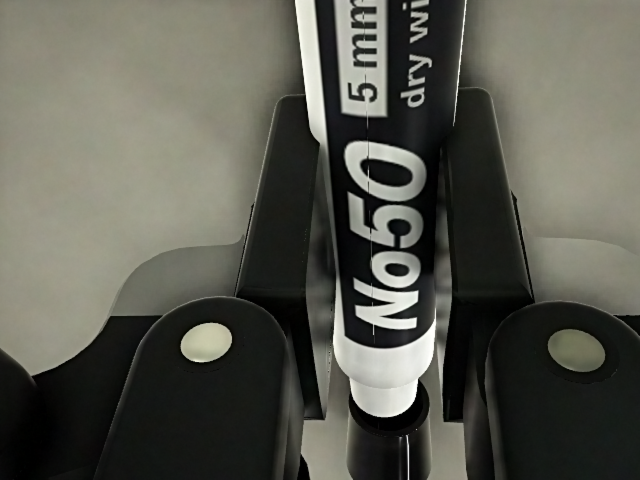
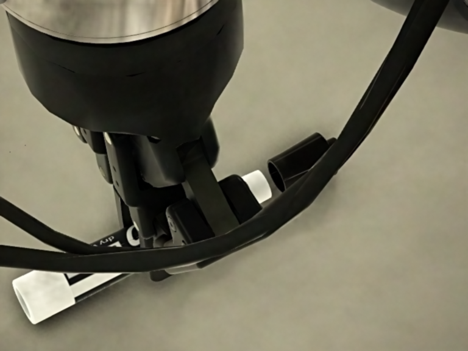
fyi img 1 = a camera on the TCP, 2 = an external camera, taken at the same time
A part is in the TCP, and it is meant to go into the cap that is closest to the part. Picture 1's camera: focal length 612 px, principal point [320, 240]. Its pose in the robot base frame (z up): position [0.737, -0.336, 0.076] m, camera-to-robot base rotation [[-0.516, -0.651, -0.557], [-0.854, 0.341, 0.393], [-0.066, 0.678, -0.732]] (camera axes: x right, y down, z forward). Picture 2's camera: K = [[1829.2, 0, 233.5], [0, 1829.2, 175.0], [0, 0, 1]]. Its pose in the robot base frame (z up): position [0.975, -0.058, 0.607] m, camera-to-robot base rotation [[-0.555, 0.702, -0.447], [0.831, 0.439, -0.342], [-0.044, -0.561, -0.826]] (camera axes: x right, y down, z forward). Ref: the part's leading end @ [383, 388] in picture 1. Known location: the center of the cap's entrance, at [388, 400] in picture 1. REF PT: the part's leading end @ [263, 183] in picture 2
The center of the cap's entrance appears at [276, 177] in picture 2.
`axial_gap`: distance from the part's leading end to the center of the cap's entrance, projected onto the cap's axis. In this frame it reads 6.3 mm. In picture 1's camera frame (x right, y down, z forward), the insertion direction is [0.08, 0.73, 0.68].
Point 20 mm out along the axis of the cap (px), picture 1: [388, 335]
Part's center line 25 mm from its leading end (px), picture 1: [382, 298]
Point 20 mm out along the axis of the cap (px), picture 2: [232, 199]
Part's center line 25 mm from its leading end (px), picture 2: [208, 211]
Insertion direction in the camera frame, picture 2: [0.87, -0.42, 0.25]
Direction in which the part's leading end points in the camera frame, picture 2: [0.87, -0.43, 0.25]
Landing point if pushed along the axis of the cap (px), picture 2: [277, 177]
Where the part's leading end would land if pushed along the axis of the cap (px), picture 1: [383, 406]
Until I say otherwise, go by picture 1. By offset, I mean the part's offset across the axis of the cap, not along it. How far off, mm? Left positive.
1 mm
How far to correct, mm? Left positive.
-1 mm
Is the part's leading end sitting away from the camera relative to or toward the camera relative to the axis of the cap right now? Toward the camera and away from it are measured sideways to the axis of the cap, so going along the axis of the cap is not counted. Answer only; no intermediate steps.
Toward
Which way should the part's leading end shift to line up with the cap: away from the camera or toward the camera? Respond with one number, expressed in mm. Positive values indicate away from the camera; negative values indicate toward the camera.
2
